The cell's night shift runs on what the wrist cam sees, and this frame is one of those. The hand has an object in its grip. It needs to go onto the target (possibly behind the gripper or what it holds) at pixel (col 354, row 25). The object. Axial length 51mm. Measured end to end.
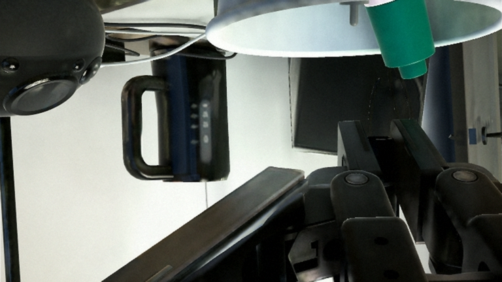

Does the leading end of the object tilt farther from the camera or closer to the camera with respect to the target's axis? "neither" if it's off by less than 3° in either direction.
Closer
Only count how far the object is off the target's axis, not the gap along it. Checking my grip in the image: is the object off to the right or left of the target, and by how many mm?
Right, 4.8 mm
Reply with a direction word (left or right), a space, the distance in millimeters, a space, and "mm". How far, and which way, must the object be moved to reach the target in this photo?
left 4.8 mm
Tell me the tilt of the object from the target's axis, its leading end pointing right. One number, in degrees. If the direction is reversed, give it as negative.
2
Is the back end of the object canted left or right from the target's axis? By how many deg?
2° left
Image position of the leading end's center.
[375, 137]
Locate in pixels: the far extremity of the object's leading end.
[375, 135]
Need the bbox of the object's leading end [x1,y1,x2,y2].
[355, 135, 396, 139]
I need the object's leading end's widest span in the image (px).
41
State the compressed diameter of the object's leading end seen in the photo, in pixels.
4
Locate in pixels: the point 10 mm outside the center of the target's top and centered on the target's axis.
[355, 58]
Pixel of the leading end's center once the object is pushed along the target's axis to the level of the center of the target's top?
[370, 24]
